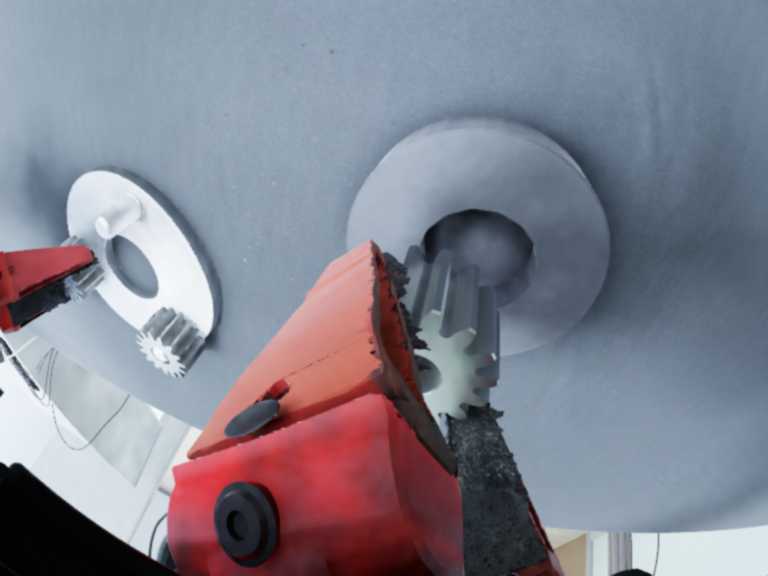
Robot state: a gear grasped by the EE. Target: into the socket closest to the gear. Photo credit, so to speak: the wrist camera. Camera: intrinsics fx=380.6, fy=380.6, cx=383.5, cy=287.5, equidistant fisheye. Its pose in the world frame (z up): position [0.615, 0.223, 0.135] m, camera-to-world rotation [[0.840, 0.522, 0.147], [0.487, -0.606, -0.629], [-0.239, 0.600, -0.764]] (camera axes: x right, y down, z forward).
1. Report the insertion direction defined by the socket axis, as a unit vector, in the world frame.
[0.00, 0.00, -1.00]

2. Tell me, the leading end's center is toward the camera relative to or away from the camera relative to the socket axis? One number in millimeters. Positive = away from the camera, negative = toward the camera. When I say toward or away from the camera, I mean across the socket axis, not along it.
-4.2

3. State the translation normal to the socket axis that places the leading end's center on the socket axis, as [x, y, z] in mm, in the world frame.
[14.4, 3.3, 0.0]

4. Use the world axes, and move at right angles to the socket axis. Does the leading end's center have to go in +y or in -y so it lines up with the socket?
+y
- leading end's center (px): (424, 309)
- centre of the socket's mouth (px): (476, 264)
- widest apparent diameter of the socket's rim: 120 px
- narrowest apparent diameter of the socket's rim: 101 px
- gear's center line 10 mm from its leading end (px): (419, 332)
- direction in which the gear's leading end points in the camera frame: [0.23, -0.58, 0.78]
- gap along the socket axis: 33.7 mm
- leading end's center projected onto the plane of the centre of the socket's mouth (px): (439, 248)
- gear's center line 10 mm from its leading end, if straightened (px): (418, 333)
